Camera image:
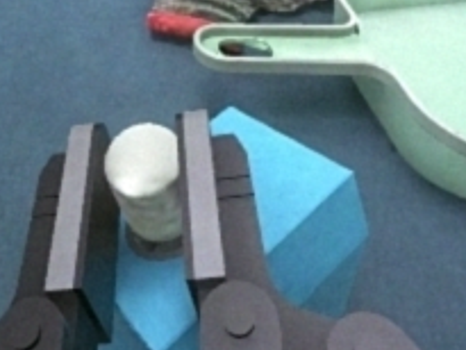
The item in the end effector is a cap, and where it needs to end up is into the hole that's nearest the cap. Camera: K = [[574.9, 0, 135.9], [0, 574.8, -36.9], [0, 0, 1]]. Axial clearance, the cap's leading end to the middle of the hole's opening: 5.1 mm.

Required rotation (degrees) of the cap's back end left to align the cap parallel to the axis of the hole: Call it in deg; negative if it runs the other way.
1
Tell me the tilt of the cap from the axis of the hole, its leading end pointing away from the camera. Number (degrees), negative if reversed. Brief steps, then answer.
If it were straight, the cap would be seen about 48° from end-on
It's seen about 29° from end-on
Its back end leans 48 - 29 = 19° toward the camera, so its leading end points away from the camera
Final answer: 19
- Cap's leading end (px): (161, 206)
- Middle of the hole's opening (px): (168, 220)
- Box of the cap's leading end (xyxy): [125, 171, 197, 243]
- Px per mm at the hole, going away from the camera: 3.1
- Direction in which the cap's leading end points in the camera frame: [0.21, 0.75, 0.63]
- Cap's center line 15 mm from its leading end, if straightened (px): (140, 157)
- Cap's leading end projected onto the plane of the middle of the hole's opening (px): (167, 221)
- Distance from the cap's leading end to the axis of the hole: 0.5 mm
